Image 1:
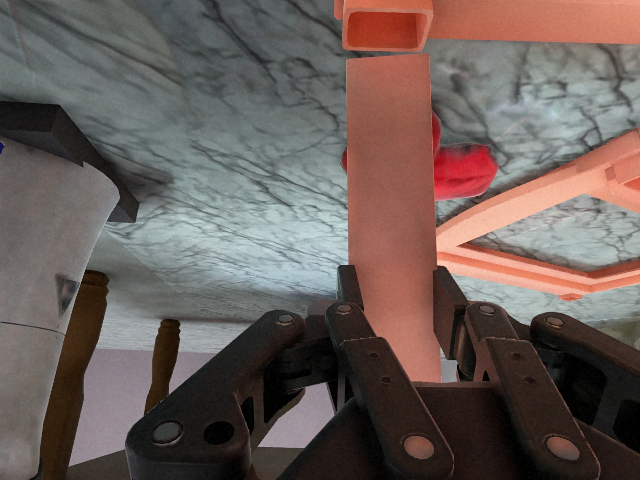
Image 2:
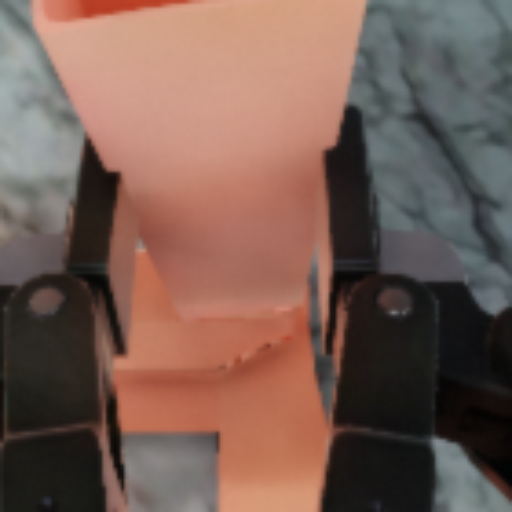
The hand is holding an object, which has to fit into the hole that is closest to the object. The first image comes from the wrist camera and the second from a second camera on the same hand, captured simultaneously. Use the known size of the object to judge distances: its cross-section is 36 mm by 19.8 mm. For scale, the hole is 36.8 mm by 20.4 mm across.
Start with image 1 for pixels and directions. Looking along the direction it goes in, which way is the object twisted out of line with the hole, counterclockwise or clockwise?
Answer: It's twisted 7° counterclockwise out of line.
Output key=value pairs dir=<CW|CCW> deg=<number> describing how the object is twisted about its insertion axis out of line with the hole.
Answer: dir=CCW deg=7
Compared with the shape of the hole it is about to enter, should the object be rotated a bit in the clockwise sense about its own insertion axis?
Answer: Yes
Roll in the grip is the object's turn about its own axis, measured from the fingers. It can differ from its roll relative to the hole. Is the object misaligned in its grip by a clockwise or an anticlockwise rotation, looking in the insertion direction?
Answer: Anticlockwise
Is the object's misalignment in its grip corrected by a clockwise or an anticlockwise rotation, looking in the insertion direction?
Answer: Clockwise
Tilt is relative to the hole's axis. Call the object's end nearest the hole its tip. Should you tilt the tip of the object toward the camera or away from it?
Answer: away
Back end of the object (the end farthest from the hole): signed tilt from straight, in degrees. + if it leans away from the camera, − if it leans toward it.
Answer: 15°
